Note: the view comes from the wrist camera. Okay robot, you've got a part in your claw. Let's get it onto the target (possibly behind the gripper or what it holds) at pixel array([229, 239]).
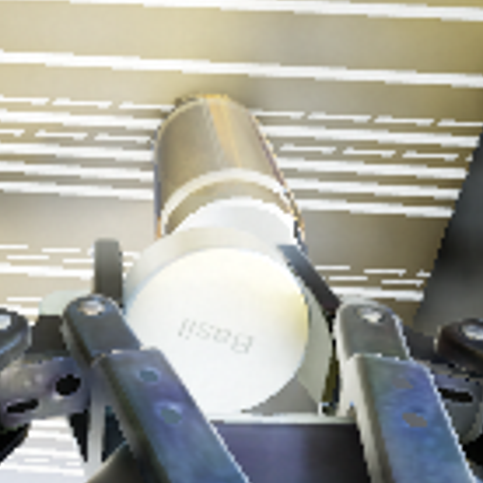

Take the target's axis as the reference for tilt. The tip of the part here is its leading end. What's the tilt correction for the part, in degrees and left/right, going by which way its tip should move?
6° right
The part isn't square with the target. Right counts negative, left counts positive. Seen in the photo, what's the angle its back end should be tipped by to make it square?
6°
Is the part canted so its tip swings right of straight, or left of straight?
Left
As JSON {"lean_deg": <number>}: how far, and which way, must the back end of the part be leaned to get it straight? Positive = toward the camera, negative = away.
{"lean_deg": -8}
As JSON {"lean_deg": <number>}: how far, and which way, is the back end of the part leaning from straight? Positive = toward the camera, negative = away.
{"lean_deg": 8}
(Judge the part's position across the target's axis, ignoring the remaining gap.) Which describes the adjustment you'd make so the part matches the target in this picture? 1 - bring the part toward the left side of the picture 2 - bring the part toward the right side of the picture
2
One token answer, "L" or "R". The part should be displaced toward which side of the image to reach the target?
R
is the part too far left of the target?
yes
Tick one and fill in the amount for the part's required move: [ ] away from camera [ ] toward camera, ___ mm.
Away from camera, 3.0 mm
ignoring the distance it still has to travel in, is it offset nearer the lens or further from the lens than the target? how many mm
nearer the lens, 3.0 mm
